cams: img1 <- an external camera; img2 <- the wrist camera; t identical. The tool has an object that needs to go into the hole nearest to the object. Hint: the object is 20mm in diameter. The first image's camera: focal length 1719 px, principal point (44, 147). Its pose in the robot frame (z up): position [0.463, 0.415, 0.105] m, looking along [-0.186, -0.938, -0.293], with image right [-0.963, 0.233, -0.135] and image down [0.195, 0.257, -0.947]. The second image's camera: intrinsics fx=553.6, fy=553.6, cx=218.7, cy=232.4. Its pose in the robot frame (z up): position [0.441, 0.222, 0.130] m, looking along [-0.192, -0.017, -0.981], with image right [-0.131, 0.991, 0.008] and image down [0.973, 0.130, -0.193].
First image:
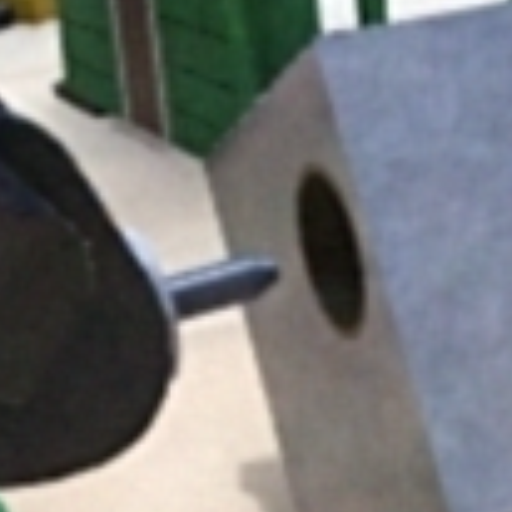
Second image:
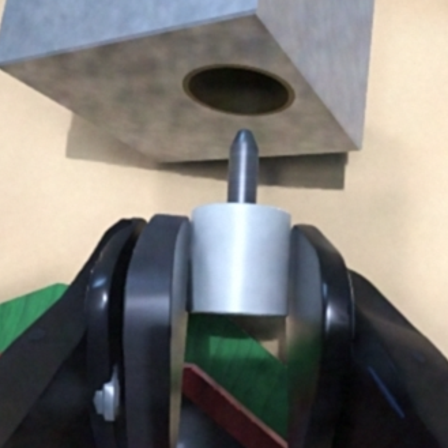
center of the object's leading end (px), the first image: (276, 270)
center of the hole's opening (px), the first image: (329, 251)
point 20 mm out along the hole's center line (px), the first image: (182, 283)
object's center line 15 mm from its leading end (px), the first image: (167, 301)
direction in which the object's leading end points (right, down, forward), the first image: [0.94, -0.24, 0.25]
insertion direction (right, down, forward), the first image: [0.96, -0.19, 0.19]
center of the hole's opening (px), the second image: (238, 92)
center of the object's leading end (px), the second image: (244, 130)
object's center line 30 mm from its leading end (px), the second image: (238, 276)
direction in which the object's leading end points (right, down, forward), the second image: [0.05, -0.99, 0.16]
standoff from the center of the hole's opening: 8 mm
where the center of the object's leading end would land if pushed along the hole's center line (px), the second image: (249, 93)
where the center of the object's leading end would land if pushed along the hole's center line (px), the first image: (336, 257)
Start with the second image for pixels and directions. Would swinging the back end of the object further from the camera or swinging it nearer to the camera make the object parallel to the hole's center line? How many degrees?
nearer, 2°
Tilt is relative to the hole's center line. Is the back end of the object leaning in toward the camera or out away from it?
away
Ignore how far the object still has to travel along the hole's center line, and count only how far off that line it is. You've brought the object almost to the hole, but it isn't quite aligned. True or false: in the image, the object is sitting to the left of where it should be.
False
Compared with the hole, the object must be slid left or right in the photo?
Left
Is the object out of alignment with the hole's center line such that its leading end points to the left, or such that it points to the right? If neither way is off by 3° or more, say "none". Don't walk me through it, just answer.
left
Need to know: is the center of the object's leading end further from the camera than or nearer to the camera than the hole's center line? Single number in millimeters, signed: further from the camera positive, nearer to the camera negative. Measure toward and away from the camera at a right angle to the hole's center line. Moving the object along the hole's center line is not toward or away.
0
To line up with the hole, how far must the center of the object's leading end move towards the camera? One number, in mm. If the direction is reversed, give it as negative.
0
